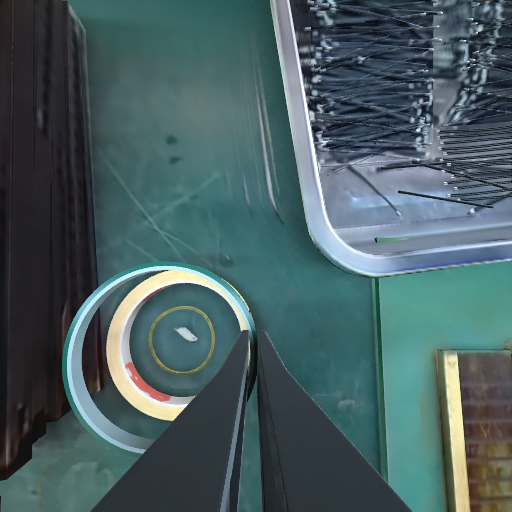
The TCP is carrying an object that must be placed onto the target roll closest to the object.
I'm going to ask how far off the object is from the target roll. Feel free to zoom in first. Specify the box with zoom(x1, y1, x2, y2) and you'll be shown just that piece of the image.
zoom(20, 190, 310, 480)
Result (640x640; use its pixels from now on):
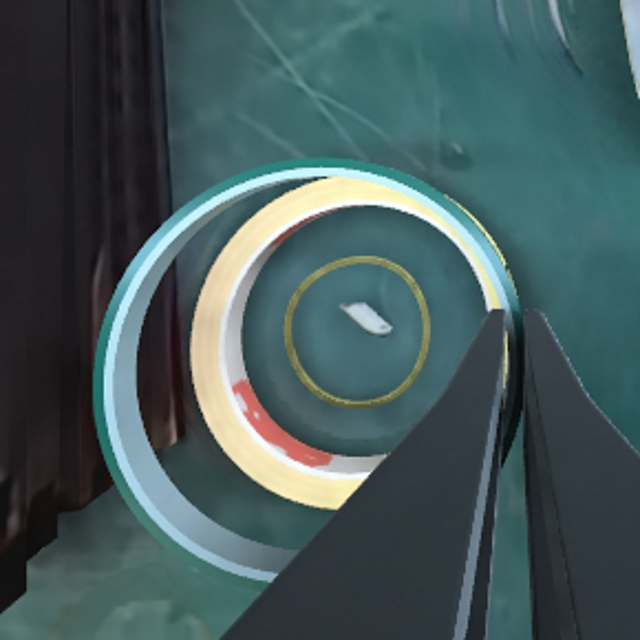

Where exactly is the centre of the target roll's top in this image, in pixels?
[359, 335]

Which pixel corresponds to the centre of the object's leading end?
[326, 358]

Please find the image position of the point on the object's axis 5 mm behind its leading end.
[318, 366]

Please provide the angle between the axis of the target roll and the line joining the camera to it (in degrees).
18°

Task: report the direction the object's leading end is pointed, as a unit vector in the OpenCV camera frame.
[-0.07, 0.08, 0.99]

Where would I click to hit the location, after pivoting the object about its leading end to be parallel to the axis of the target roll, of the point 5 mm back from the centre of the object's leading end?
[318, 365]

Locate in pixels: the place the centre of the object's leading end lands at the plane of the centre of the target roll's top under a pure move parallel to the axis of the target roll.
[371, 315]

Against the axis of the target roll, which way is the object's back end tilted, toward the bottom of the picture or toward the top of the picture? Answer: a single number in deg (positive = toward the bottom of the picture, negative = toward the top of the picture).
3

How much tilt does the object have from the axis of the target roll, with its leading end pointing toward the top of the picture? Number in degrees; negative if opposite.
3

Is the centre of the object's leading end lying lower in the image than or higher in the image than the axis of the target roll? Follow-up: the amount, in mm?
higher, 6 mm

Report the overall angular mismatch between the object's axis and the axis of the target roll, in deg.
3°
